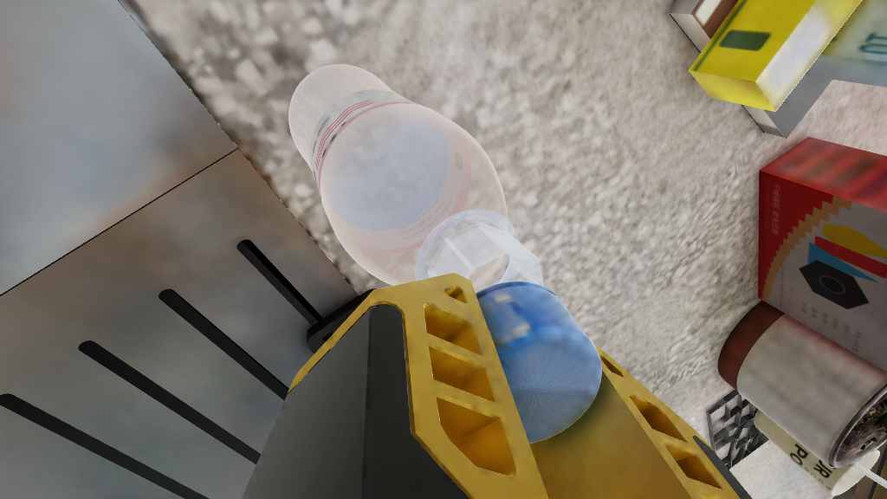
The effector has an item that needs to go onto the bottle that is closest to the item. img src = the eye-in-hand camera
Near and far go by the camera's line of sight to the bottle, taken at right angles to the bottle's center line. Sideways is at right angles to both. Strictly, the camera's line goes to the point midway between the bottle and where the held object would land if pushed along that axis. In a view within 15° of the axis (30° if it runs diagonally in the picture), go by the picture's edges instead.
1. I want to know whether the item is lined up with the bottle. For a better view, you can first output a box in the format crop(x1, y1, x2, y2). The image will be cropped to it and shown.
crop(390, 190, 650, 450)
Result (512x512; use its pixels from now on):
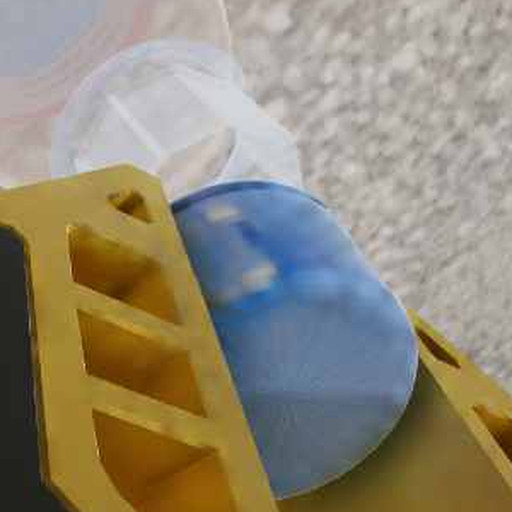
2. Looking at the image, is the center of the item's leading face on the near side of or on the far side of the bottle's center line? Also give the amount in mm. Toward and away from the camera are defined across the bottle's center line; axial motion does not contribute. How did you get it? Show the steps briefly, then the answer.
Leading end at (228, 293), bottle at (216, 210)
Gap along the axis ≈ 7.6 mm
Pushed straight on, it lands at (199, 257)
Its miss has a component of 24.0 px to the far side
Scale that way ≈ 5.48 px/mm
Offset = 24.0 / 5.48 = 4.4 mm
Answer: 4.4 mm to the far side
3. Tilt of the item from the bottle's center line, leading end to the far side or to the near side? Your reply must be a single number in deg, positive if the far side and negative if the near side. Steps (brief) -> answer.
Leading end at (228, 293)
10 mm back along its center line: (256, 344)
If it were straight, that would be at (271, 347)
The difference has a component of 9.9 px to the near side
At about 5.5 px/mm, that's 9.9 / 5.5 = 1.8 mm
Its tail end leans asin(1.8 / 10) = 10° that way, so its leading end points to the far side
Answer: 10
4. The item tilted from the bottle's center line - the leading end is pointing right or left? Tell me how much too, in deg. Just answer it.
6° right
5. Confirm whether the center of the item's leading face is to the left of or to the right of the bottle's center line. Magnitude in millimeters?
5.6 mm left
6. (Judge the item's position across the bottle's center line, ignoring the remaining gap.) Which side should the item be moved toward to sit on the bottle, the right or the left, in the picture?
right
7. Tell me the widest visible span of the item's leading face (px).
263
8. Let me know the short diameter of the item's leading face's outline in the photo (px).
207
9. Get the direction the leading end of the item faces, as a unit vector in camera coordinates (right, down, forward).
[-0.19, -0.41, 0.89]
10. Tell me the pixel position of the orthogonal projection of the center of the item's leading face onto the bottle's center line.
(247, 245)
